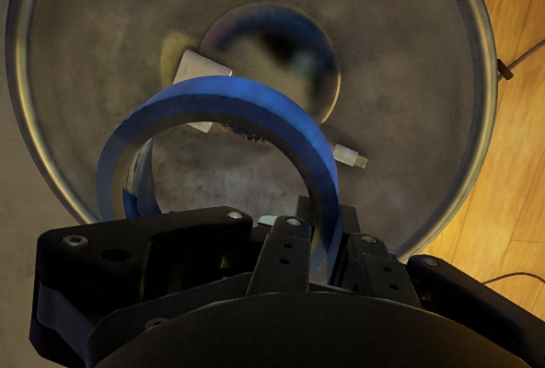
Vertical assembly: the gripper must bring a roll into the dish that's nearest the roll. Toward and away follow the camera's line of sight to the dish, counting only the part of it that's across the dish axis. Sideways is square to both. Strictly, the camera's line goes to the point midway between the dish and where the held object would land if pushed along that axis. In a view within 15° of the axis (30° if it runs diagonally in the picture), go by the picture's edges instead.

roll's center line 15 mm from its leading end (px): [221, 201]

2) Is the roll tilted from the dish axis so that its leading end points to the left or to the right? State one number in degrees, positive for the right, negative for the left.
0.1
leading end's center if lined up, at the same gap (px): [246, 130]
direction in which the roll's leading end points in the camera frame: [0.06, -0.48, 0.87]

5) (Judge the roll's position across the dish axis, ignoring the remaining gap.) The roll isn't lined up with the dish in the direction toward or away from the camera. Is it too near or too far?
Too far

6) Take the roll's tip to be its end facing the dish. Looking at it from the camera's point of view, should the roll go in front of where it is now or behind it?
front
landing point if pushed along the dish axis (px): [229, 182]
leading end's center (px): [228, 183]

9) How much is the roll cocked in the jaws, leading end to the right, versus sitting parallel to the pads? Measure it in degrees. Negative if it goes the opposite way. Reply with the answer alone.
-3.6
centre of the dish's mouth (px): [246, 129]
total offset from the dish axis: 27 mm
